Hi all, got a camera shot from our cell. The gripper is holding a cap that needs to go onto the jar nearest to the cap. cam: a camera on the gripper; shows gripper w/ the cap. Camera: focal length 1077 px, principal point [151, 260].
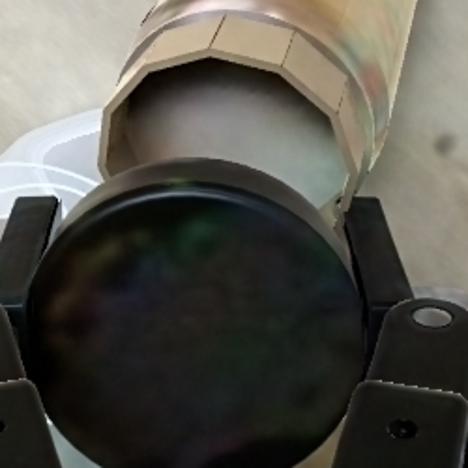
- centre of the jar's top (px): [224, 168]
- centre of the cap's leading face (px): [196, 307]
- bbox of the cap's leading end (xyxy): [38, 155, 356, 444]
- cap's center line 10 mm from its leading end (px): [193, 336]
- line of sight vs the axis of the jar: 35°
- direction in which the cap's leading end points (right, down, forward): [0.07, -0.38, 0.92]
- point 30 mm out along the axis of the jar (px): [177, 286]
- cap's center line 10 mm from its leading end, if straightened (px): [179, 351]
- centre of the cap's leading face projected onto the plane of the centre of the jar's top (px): [225, 229]

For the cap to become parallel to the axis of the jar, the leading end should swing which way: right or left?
right

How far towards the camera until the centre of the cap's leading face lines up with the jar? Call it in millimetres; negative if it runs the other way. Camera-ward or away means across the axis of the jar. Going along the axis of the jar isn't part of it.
+11.3

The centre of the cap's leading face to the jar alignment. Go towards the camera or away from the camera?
towards

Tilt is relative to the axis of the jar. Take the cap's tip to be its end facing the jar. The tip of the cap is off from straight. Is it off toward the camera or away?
away

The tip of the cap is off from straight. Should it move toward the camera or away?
toward
